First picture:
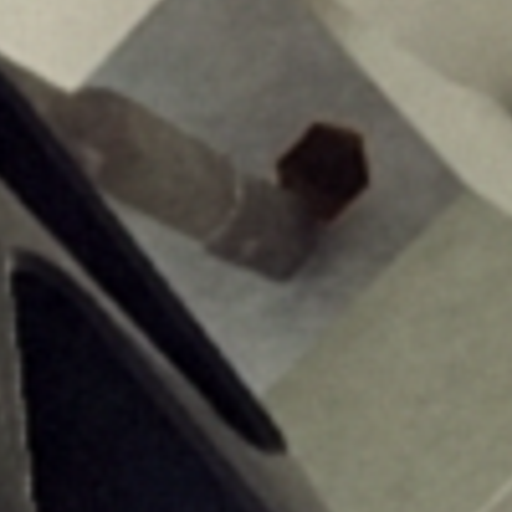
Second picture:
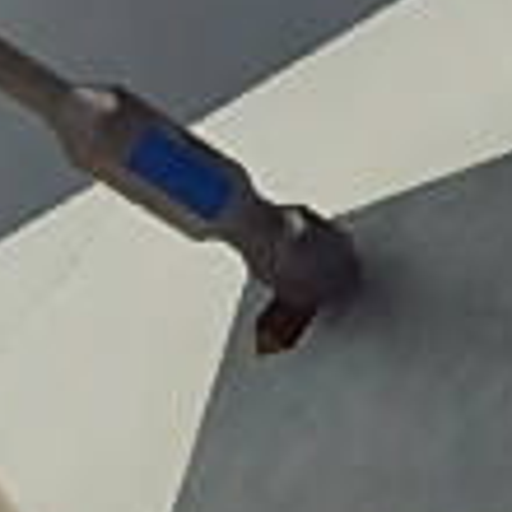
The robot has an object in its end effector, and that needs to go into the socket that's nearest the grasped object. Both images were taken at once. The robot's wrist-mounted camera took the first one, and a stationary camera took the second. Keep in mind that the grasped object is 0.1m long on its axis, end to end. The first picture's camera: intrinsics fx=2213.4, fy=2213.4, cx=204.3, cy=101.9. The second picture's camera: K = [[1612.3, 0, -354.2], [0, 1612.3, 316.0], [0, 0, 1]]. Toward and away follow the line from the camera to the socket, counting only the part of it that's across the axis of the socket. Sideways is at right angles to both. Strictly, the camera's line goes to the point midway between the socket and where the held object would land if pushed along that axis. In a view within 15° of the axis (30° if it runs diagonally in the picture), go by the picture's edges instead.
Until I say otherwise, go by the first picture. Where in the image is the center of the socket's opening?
(322, 172)
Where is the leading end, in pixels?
(283, 242)
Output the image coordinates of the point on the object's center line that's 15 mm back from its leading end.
(172, 181)
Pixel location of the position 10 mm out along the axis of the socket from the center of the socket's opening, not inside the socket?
(252, 129)
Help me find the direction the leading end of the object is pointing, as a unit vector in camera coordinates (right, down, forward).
[0.53, 0.32, 0.79]
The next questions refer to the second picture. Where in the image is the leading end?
(334, 277)
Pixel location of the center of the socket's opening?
(285, 317)
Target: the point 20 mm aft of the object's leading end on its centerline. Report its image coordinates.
(142, 155)
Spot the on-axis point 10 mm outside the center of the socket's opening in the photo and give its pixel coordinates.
(193, 259)
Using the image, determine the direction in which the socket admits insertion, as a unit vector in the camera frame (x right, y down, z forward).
[0.85, 0.48, 0.21]
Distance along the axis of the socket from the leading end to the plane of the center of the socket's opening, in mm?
0.5 mm
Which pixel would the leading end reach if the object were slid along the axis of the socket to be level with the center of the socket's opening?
(339, 280)
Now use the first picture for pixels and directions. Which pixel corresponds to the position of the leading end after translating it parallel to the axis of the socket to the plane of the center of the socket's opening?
(287, 244)
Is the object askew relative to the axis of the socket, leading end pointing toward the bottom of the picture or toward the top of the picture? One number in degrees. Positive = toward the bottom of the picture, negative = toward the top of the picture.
+0.2
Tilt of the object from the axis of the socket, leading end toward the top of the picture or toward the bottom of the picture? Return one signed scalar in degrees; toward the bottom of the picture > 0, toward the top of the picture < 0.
+0.2
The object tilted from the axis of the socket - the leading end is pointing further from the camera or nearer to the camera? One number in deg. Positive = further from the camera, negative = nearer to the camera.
-0.1
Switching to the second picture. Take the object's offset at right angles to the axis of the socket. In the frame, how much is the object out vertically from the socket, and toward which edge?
4.9 mm, toward the top edge
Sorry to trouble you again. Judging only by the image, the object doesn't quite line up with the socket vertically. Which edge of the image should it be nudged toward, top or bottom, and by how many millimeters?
Bottom, 4.9 mm
